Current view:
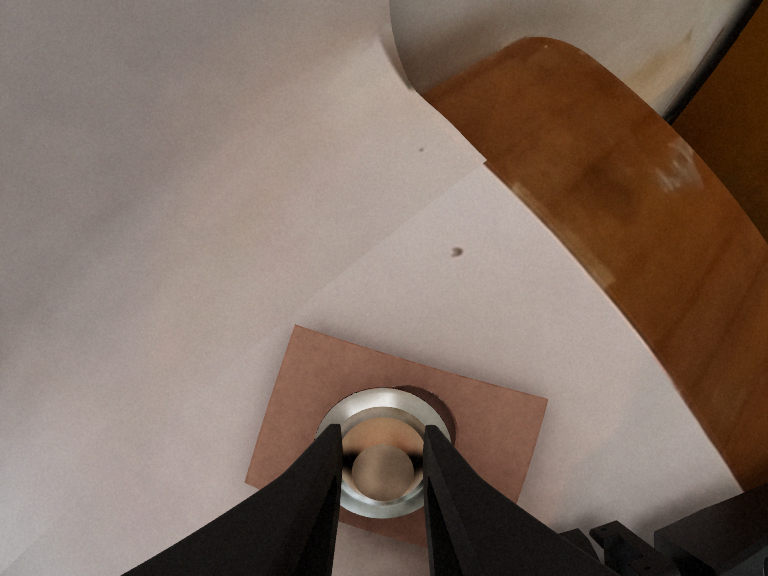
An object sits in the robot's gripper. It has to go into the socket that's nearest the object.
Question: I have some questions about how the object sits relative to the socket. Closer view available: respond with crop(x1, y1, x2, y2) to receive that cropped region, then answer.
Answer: crop(260, 306, 530, 576)
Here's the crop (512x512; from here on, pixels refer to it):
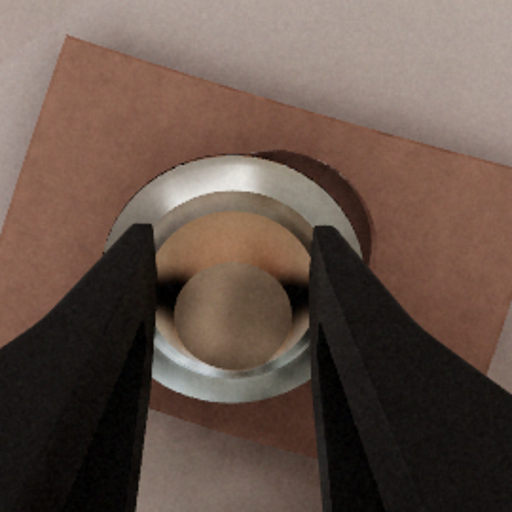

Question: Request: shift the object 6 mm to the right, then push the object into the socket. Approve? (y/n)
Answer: No. Tilt the object's back end 5° to the left and 6° toward the top of the picture, pivoting on its leading end. Then make that move, and guide it straight in.
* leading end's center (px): x=232, y=281
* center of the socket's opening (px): x=273, y=251
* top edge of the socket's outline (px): x=273, y=149
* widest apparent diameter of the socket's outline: 207 px
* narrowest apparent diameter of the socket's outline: 199 px
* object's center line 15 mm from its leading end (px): x=232, y=307
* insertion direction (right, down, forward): [0.07, 0.26, 0.96]
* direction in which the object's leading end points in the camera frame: [-0.01, 0.16, 0.99]

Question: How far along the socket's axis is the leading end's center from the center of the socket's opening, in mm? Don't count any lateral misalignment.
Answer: Unclear when looking along the axis: roughly 31 to 49 mm. A look from the side would help.
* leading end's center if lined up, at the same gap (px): x=268, y=279
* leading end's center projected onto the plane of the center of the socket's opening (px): x=245, y=253
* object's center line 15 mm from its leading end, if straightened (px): x=224, y=297
